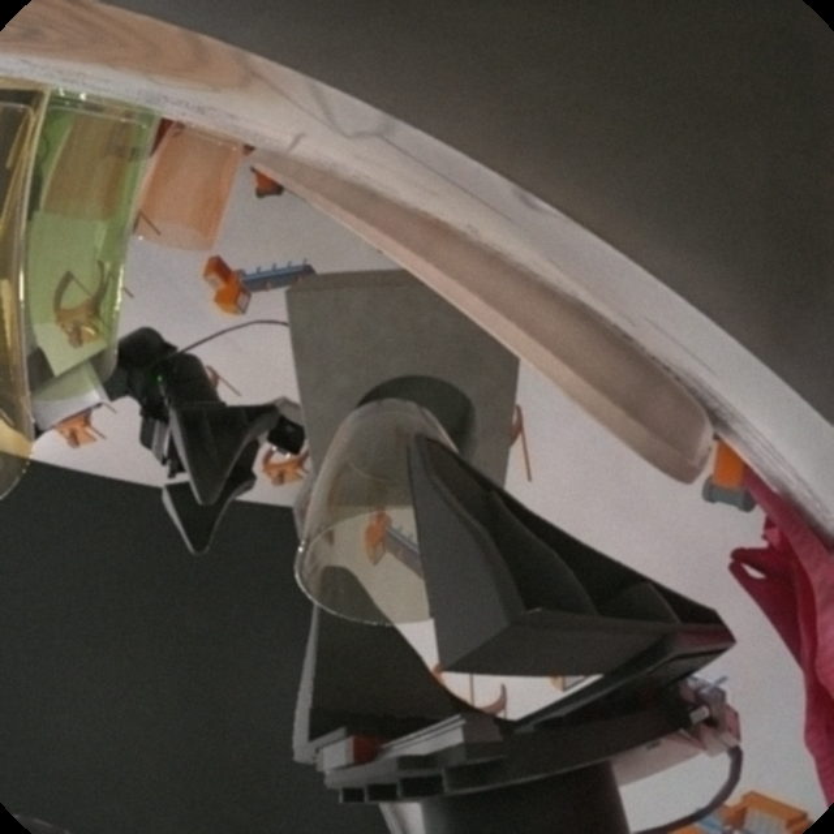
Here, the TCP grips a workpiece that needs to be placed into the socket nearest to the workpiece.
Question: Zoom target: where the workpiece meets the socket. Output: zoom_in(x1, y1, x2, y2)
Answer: zoom_in(200, 350, 520, 670)
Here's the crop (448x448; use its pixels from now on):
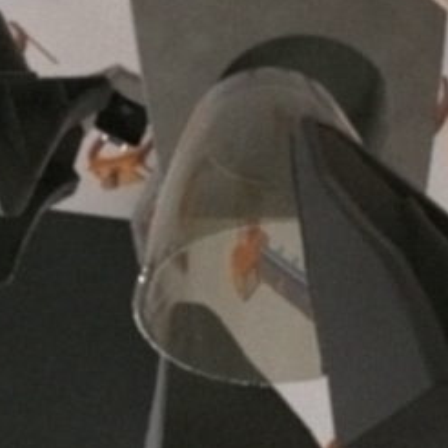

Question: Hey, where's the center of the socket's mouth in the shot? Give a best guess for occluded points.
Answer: (301, 120)

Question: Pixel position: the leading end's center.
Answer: (266, 132)

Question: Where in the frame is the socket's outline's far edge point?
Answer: (298, 191)

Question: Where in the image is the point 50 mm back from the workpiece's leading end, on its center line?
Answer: (273, 235)

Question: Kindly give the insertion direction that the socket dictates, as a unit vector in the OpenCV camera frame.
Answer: [-0.02, -0.48, 0.87]

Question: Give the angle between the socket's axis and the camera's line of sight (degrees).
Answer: 31.8 degrees

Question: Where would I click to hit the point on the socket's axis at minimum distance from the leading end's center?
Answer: (301, 139)

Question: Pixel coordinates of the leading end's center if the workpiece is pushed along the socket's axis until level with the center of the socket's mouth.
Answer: (268, 113)

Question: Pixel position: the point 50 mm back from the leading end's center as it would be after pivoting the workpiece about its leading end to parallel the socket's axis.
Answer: (260, 228)

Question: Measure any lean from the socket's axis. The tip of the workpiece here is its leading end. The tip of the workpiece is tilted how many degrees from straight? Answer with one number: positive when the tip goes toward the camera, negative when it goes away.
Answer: +3.3°

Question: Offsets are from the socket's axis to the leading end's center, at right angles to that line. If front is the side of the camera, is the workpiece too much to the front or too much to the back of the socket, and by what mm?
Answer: Too much to the front, 2.4 mm.

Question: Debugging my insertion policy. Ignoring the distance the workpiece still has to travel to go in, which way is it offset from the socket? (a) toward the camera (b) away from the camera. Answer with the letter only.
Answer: a

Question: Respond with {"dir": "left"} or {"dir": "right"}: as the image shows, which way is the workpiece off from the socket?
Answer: {"dir": "left"}

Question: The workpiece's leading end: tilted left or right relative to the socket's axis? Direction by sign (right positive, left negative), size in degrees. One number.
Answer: -4.5

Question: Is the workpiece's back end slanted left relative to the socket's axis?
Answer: No
